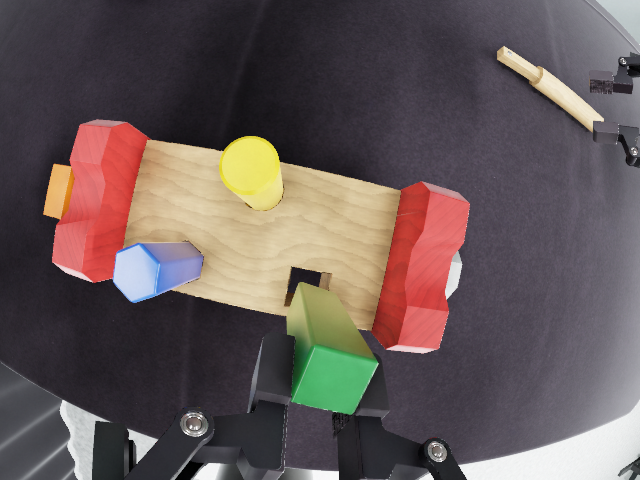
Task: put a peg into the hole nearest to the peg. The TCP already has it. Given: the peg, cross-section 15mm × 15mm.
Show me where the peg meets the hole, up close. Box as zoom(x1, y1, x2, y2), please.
zoom(260, 220, 410, 370)
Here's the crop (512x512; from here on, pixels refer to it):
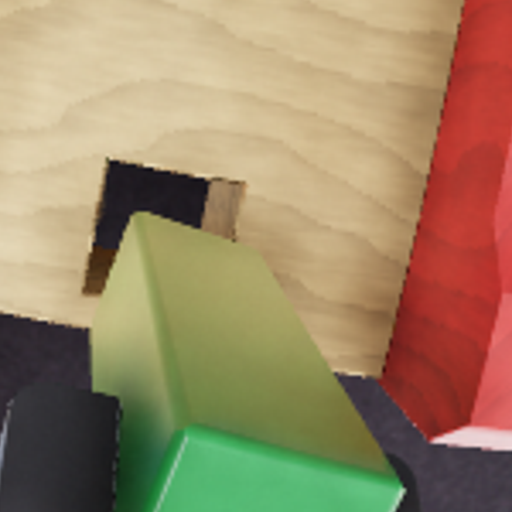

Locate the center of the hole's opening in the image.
(163, 239)

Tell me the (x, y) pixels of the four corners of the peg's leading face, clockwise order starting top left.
(133, 205), (264, 249), (215, 371), (87, 331)

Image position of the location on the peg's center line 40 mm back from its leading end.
(224, 458)

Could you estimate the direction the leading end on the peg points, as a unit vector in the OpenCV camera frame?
[-0.11, -0.10, 0.99]

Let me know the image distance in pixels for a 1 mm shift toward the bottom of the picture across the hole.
8.7

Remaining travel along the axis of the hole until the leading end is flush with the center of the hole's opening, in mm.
Hard to tell from nearly end-on: about 2 to 14 mm. A side view would help.

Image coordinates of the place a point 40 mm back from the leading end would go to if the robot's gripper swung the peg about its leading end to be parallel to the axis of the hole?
(216, 416)

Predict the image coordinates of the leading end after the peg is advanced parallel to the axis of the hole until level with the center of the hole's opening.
(172, 281)

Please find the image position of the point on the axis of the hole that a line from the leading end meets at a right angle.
(166, 247)

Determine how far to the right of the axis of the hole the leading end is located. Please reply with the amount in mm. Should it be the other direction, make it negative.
1.0

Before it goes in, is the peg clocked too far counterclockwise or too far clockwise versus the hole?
clockwise

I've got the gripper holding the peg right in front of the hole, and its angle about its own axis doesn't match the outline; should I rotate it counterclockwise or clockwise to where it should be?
Rotate it 8° counterclockwise.

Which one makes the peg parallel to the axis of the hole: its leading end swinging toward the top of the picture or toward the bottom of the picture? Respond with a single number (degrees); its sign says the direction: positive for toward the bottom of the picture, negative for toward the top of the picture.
5

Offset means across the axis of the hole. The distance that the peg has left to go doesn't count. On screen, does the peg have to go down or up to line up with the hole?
Up

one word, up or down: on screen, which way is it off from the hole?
down
